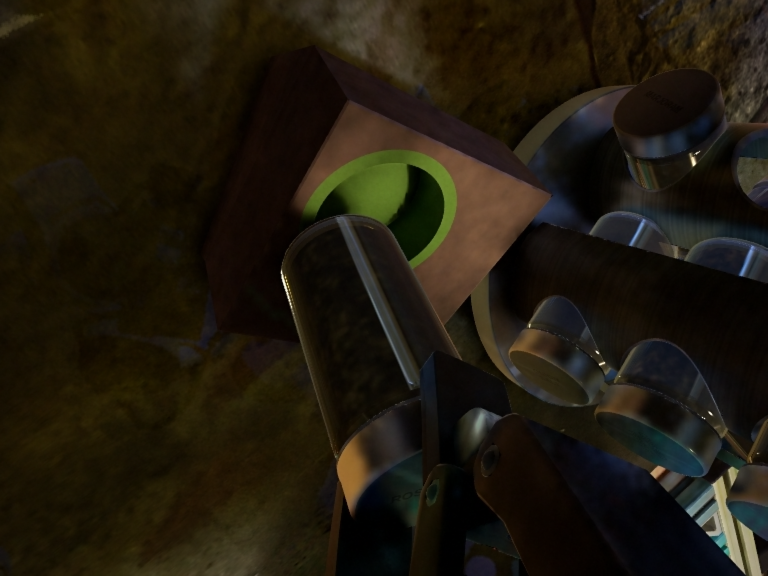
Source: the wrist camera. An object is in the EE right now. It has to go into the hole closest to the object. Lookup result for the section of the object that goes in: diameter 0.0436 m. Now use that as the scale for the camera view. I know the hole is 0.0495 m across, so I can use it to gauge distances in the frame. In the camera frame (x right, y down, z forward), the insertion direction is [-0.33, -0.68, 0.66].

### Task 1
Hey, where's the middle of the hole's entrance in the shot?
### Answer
[380, 223]
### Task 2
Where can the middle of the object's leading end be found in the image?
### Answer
[339, 259]
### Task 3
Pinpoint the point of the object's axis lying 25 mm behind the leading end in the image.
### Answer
[358, 306]
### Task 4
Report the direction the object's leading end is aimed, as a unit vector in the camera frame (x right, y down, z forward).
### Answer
[-0.32, -0.67, 0.67]
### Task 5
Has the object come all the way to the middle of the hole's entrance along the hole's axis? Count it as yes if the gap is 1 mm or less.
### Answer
Yes
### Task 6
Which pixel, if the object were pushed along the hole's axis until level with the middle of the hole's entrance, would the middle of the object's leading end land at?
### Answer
[338, 258]
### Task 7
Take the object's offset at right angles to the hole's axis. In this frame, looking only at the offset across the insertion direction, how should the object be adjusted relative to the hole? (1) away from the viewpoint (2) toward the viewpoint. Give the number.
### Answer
2
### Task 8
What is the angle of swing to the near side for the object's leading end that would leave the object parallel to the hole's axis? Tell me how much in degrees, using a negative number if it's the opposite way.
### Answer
1
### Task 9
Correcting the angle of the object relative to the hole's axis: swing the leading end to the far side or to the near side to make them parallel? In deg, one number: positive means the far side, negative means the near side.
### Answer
-1
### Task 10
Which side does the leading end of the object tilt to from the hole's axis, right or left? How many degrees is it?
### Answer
0°
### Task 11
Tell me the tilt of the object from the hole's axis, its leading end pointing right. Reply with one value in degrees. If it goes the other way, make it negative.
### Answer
0
